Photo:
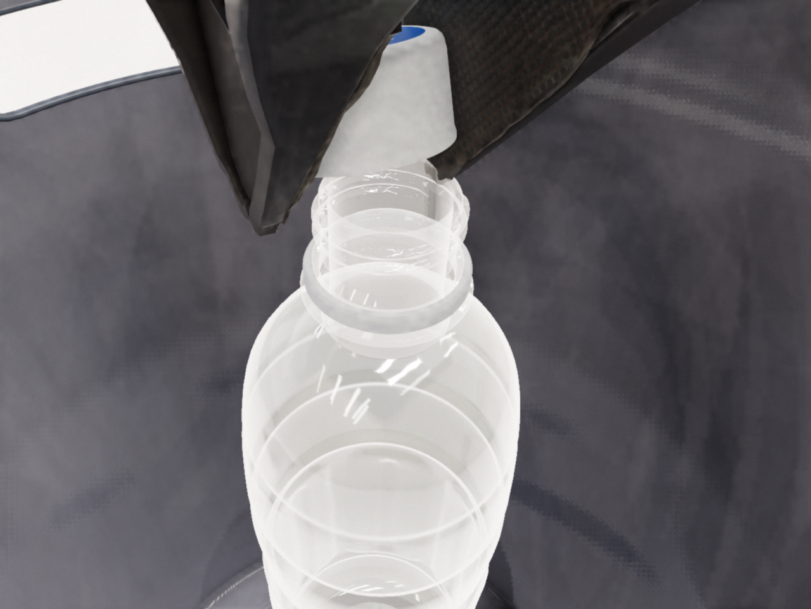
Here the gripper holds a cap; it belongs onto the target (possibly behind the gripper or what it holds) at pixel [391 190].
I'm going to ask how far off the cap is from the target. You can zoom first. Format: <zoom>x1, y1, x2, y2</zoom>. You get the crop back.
<zoom>210, 20, 530, 340</zoom>
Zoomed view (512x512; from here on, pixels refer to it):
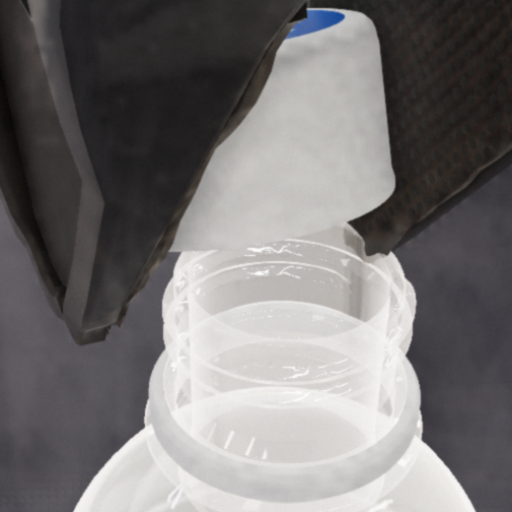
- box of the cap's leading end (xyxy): [92, 161, 395, 252]
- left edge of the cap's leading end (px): x=93, y=221
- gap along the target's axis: 0.8 cm
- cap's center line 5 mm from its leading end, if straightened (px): x=243, y=158
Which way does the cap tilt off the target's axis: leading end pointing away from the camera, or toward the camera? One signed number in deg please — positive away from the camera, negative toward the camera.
-17
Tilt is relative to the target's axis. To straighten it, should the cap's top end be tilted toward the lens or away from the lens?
Toward the lens, 17 degrees.
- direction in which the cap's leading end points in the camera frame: [0.12, 0.88, 0.46]
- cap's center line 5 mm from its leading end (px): x=236, y=153
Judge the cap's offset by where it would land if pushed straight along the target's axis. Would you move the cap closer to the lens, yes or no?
Yes
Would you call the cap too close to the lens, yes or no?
No
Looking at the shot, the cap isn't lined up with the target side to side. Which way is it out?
Left
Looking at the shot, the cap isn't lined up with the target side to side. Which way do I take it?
Right
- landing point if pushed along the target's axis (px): x=243, y=264
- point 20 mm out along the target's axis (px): x=296, y=98
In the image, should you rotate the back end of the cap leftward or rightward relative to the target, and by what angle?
Rightward, 9°
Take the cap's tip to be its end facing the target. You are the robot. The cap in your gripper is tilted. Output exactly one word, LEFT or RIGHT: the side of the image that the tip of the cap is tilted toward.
RIGHT
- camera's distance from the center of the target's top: 12.5 cm
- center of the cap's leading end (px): x=243, y=202
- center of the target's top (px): x=290, y=273
